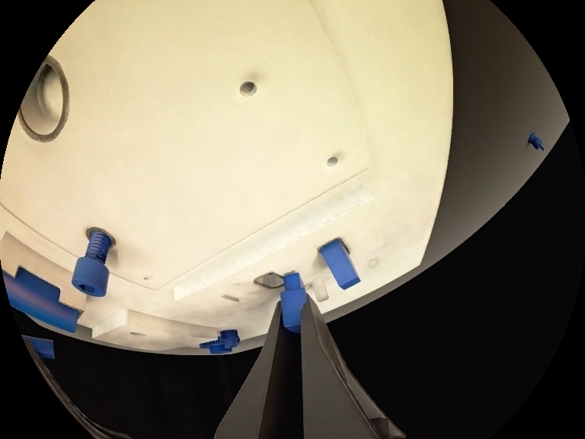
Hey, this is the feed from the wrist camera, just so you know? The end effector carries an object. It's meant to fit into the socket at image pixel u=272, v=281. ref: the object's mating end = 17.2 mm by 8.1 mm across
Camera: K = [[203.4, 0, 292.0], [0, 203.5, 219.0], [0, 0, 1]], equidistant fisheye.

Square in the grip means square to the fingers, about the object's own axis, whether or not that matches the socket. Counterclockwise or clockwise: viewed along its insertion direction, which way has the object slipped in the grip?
It has slipped clockwise in the grip.

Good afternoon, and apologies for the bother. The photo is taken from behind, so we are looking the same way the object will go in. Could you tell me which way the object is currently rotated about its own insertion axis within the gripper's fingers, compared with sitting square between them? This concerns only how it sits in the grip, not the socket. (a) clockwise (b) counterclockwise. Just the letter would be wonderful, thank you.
a

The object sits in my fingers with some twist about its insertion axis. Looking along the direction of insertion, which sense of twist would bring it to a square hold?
Counterclockwise

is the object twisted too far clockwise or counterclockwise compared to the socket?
clockwise

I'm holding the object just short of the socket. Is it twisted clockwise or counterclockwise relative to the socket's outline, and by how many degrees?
Clockwise, 16.1 degrees.

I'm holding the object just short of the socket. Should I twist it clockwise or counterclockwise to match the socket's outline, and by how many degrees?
Counterclockwise, 16.1 degrees.

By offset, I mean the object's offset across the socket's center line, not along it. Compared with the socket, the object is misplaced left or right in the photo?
Right

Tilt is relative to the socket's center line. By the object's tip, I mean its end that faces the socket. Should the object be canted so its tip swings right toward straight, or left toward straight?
Left

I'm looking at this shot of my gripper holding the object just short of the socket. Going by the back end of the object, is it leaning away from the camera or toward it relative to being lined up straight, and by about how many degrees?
Toward the camera, 4.8°

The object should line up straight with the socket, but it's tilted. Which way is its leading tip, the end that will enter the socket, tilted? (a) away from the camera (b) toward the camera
a

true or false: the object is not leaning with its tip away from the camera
false
